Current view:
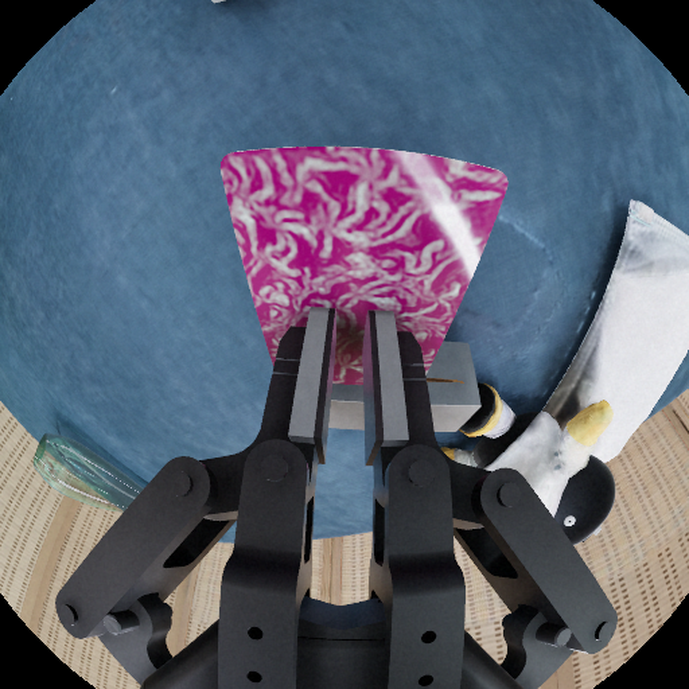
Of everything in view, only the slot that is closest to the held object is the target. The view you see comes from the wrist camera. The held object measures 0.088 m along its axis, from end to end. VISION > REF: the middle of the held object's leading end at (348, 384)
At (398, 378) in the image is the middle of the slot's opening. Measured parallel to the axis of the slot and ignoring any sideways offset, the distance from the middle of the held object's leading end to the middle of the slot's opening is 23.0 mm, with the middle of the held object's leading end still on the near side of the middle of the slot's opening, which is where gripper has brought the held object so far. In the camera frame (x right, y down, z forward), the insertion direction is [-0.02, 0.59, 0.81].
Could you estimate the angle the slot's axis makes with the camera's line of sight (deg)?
32
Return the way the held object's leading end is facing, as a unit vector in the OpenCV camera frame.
[-0.03, 0.58, 0.81]
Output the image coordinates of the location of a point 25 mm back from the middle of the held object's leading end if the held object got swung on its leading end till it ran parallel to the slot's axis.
(351, 348)
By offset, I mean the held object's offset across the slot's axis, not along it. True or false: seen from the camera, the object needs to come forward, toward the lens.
False
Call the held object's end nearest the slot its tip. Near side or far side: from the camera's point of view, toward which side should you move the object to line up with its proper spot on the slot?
Far side
